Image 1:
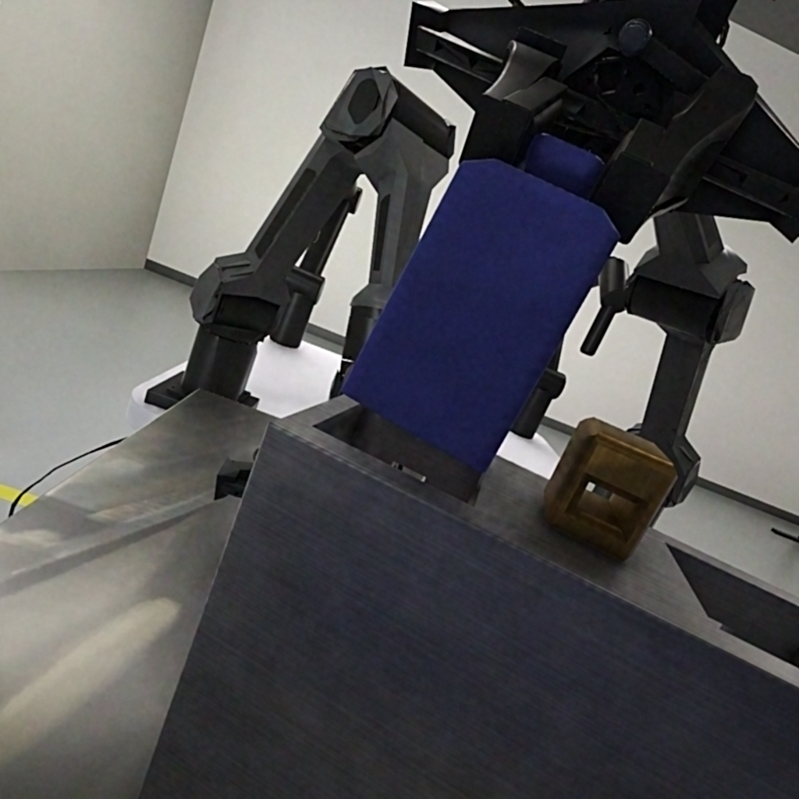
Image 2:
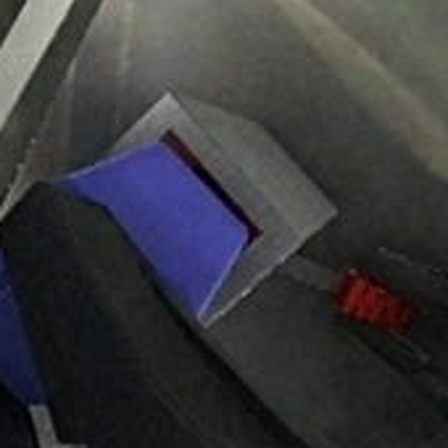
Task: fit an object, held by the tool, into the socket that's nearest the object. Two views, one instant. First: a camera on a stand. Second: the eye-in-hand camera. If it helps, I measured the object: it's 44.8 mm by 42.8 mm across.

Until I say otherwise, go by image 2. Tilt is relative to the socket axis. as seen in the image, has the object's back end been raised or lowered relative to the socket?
it's been lowered.

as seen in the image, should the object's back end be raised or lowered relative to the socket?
it should be raised.
